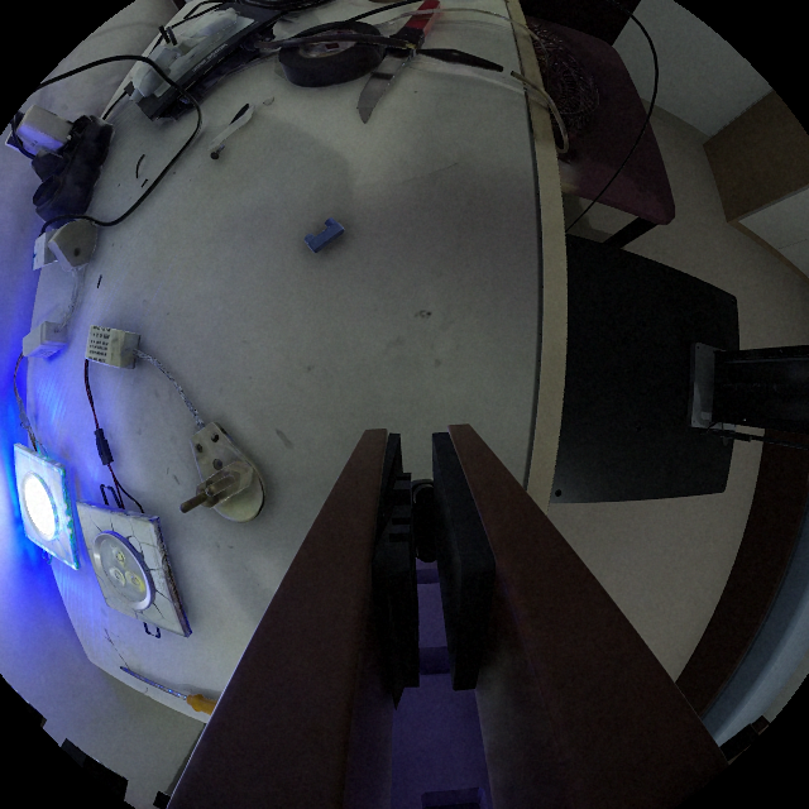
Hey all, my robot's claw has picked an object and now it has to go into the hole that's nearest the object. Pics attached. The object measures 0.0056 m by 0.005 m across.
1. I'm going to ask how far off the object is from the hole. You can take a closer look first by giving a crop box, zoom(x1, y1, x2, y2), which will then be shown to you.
zoom(310, 420, 670, 780)
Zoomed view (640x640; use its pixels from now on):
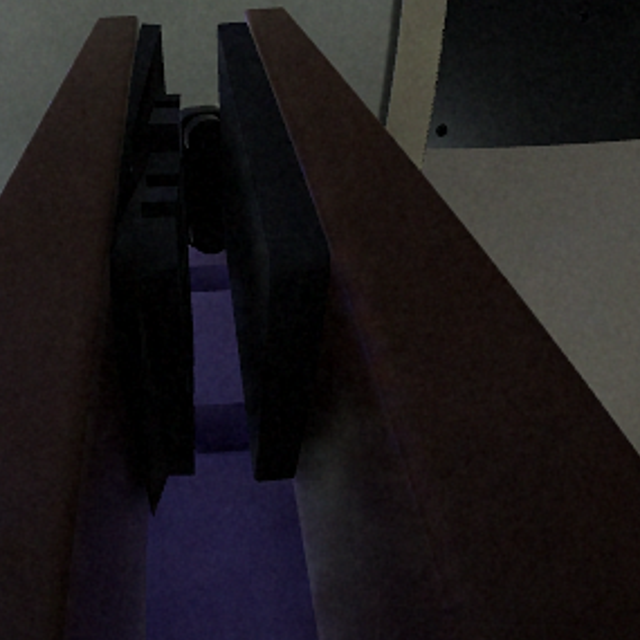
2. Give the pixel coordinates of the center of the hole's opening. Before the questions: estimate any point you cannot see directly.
(228, 426)
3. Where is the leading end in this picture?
(208, 245)
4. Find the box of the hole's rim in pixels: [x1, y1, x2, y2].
[189, 401, 267, 453]
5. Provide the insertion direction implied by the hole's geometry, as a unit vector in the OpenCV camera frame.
[0.05, 1.00, 0.05]
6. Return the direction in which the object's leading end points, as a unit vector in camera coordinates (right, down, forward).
[0.05, 1.00, 0.06]
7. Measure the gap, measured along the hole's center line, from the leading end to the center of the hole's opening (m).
0.034 m
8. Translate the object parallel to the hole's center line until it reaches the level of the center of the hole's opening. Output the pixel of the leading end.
(213, 436)
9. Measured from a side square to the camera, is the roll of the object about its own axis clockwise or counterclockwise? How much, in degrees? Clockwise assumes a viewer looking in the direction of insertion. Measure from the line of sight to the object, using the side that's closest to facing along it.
counterclockwise, 13 degrees
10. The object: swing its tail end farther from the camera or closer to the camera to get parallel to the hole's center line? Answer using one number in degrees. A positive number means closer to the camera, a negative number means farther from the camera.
-1
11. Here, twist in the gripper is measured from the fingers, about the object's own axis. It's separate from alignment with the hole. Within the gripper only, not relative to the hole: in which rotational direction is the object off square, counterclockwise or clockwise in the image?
Counterclockwise
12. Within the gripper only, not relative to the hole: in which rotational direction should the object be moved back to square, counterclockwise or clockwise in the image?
Clockwise
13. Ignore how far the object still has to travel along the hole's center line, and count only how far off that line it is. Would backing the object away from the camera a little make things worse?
No
